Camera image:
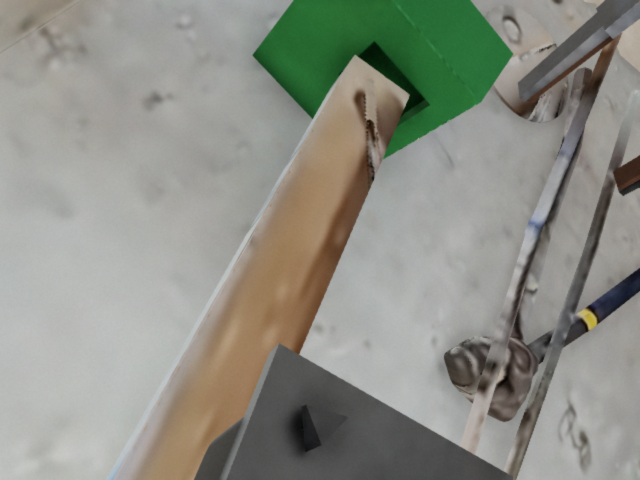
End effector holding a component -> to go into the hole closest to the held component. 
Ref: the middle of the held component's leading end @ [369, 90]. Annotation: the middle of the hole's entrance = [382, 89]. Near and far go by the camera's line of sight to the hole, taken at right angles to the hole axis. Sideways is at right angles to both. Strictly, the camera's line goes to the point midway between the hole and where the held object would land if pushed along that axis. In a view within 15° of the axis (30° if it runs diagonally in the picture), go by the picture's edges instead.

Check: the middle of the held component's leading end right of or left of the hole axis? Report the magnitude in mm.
left, 3.5 mm

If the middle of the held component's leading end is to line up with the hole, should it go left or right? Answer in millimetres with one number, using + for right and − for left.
3.5

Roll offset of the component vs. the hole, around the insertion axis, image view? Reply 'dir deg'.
ccw 8

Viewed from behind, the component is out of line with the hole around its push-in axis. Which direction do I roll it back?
Clockwise

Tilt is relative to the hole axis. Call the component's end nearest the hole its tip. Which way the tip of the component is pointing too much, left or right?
It points too much to the left.

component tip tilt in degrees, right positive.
-8

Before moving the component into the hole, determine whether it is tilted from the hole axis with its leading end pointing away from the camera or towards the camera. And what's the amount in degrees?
away, 7 degrees

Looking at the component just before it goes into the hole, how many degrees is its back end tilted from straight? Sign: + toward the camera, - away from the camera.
+7°

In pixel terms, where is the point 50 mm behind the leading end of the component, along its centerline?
[322, 174]

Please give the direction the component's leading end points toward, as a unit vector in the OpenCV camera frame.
[0.38, -0.73, 0.56]

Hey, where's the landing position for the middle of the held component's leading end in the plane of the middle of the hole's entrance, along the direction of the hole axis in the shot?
[376, 82]

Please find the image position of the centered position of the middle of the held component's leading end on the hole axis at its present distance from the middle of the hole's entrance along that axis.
[376, 96]
